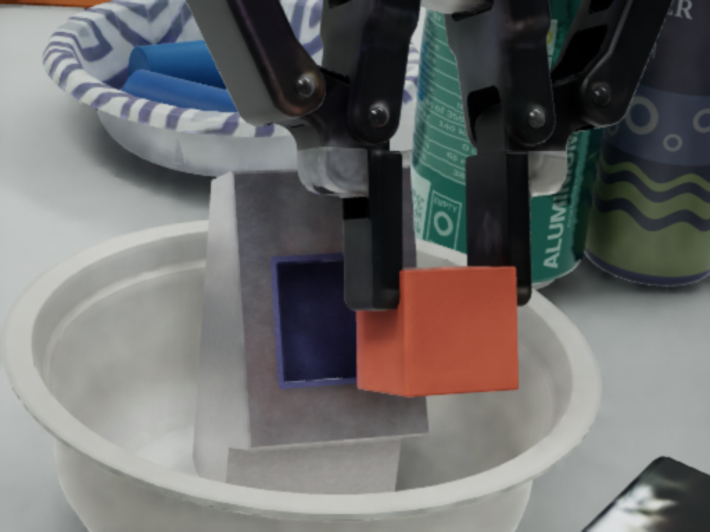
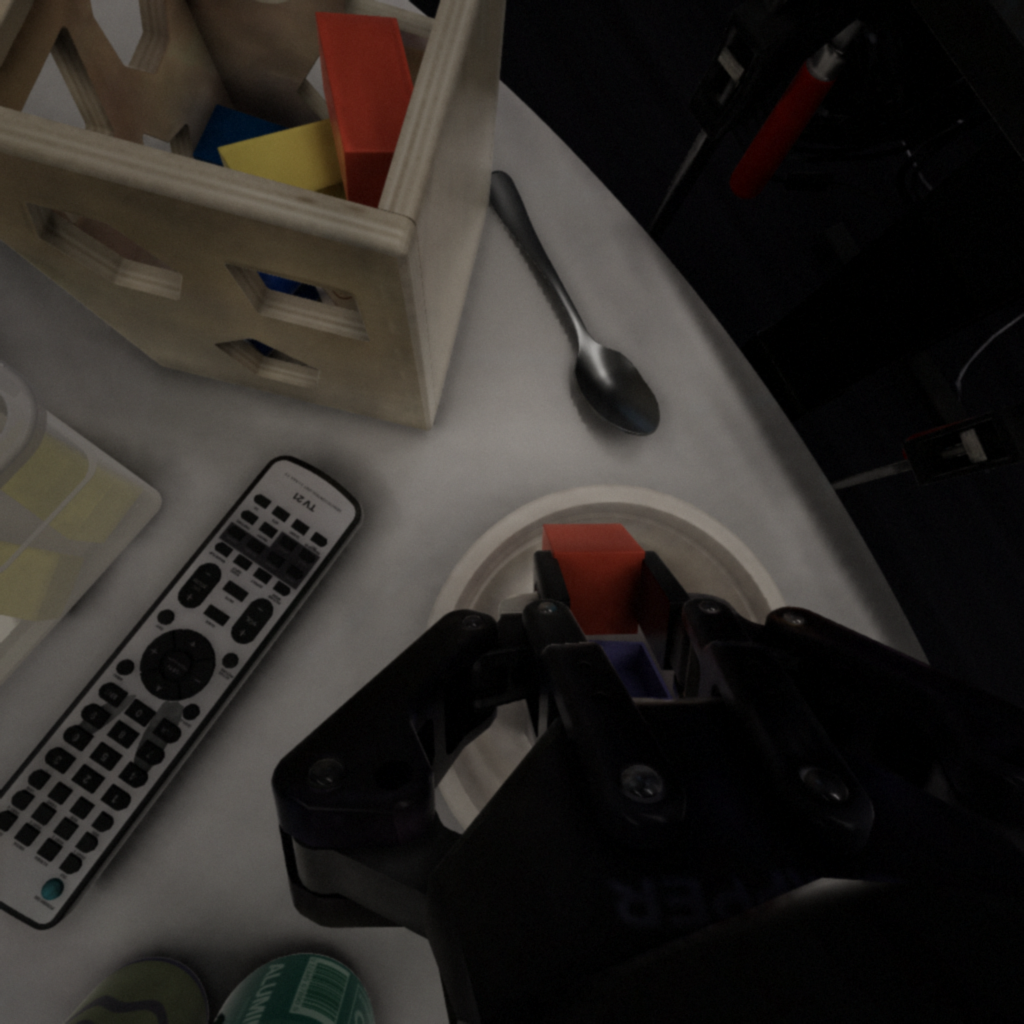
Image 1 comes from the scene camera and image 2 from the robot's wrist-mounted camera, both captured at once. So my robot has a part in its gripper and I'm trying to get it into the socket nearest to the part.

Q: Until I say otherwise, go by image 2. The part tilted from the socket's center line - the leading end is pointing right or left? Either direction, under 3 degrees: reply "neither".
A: right

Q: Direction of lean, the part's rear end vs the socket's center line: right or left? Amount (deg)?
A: left, 6 degrees

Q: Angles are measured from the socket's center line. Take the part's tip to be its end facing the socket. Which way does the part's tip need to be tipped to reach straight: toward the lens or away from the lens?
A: Away from the lens, by 4°.

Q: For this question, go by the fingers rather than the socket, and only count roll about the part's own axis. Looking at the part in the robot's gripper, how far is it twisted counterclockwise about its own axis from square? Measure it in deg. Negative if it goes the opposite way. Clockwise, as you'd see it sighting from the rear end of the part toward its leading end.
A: +1

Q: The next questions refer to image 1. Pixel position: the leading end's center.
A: x=410, y=326

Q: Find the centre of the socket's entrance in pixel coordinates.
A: x=337, y=318

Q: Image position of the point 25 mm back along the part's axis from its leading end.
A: x=454, y=333

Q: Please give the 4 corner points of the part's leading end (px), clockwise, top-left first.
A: x=355, y=269, x=463, y=265, x=464, y=382, x=357, y=389

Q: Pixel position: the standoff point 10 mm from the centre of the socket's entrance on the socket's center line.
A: x=348, y=317

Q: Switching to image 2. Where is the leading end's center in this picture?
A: x=585, y=614

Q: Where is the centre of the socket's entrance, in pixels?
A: x=613, y=667

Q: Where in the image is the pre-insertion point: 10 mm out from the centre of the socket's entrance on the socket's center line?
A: x=618, y=644

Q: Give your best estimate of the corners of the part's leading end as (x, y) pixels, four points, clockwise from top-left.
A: x=540, y=597, x=615, y=596, x=638, y=634, x=550, y=636

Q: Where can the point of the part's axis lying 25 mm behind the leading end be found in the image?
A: x=589, y=548

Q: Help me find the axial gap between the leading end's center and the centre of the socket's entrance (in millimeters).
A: 19.8 mm

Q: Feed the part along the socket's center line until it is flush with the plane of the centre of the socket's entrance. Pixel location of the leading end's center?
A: x=577, y=660

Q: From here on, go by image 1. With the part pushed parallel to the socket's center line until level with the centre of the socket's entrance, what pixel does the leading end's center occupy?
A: x=385, y=329
